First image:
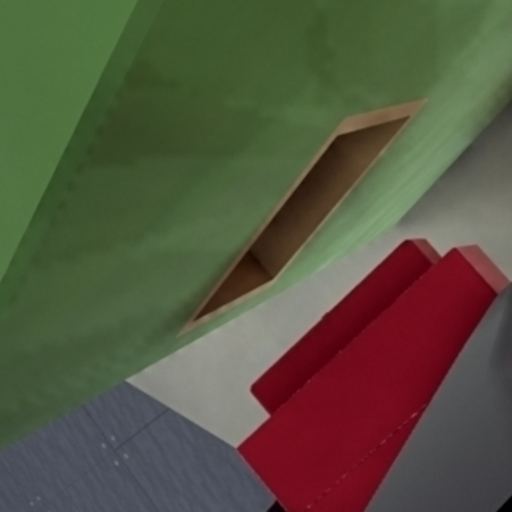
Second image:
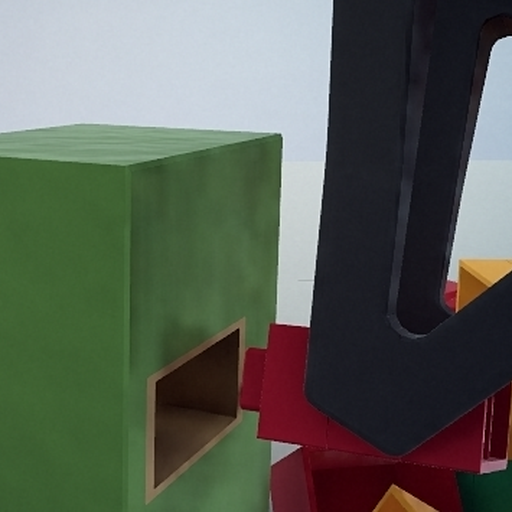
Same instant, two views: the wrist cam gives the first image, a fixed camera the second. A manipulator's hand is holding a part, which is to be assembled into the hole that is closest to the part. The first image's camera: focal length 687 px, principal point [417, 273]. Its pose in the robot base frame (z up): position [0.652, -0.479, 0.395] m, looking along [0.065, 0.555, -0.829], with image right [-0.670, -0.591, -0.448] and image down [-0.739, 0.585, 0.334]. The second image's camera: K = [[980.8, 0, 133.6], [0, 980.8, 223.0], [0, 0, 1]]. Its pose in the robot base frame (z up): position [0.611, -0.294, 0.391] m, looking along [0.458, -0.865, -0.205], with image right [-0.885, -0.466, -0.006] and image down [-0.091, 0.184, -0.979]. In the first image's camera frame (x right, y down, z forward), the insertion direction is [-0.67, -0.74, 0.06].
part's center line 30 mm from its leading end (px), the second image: [474, 409]
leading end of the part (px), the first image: [336, 310]
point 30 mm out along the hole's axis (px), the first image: [468, 410]

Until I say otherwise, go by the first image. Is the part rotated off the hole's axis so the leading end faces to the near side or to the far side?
far side

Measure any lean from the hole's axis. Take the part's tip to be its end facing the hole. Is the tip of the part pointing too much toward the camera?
No

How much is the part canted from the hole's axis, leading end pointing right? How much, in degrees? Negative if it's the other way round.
+1

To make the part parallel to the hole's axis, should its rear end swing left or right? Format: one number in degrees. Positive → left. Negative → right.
-1
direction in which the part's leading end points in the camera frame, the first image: [-0.66, -0.74, 0.10]
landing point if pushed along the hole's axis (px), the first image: [269, 235]
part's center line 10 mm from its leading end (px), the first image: [395, 378]

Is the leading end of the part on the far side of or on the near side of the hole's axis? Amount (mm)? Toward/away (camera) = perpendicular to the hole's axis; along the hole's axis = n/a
near side, 3.9 mm

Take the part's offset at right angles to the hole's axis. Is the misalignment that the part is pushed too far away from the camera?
No
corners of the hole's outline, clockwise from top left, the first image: [337, 135], [411, 115], [273, 279], [191, 322]
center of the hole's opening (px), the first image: [299, 221]
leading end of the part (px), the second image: [268, 382]

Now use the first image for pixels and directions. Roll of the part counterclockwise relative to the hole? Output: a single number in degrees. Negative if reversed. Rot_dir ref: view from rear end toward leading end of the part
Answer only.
-20

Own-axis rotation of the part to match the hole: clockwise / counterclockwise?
counterclockwise
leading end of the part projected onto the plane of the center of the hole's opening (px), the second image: [199, 370]

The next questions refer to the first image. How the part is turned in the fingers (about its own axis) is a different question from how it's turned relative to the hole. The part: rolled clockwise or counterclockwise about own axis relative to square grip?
clockwise
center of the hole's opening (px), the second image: [200, 401]
